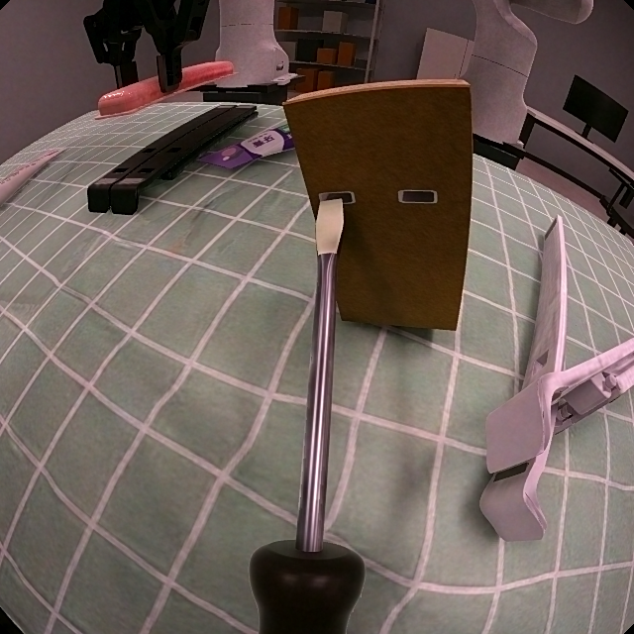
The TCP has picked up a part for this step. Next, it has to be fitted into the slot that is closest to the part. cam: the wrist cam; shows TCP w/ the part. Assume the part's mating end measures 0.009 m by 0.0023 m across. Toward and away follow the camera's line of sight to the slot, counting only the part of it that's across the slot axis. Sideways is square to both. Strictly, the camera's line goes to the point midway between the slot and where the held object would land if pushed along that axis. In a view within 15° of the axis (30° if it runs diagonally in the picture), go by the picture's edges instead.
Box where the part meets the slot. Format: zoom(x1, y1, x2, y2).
zoom(270, 150, 390, 270)
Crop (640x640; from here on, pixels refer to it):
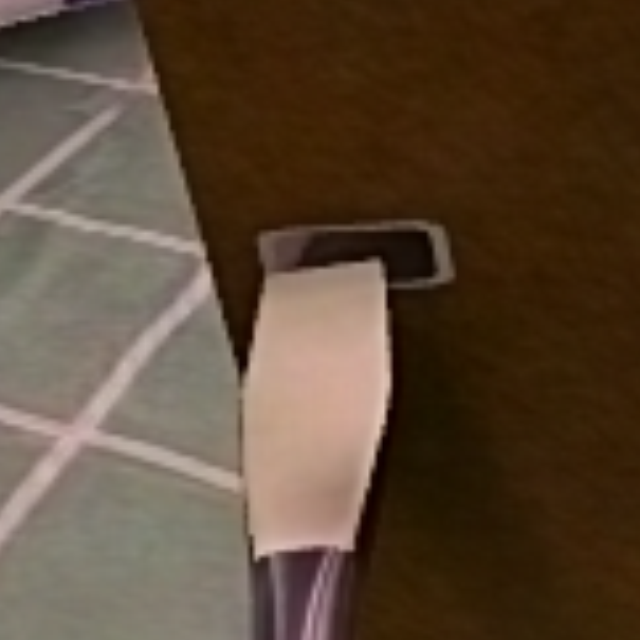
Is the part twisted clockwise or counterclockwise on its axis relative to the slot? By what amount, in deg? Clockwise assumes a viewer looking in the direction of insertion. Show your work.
Across its leading end, its midline runs from [264, 281] to [387, 263]
Matched to the slot, that would run from [264, 282] to [387, 263]
So it's rolled about 1° clockwise
So: Clockwise, 1 degree
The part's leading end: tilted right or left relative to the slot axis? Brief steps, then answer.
Leading end at [325, 272]
20 mm back along its center line: [313, 496]
If it were straight, that would be at [226, 438]
The difference has a component of 104.3 px right
At about 18.06 px/mm, that's 104.3 / 18.06 = 5.8 mm
Its rear end leans asin(5.8 / 20) = 17° that way, so its leading end points left
So: Left
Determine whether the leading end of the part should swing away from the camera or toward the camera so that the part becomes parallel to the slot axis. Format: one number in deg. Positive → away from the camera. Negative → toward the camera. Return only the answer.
4
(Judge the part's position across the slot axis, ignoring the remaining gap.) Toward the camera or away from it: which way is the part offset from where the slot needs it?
Away
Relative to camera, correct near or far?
Near
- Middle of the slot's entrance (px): [354, 257]
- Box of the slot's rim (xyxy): [269, 225, 439, 287]
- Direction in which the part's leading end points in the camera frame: [0.07, -0.88, 0.48]
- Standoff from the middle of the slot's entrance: 2.3 mm
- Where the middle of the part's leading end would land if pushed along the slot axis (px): [334, 256]
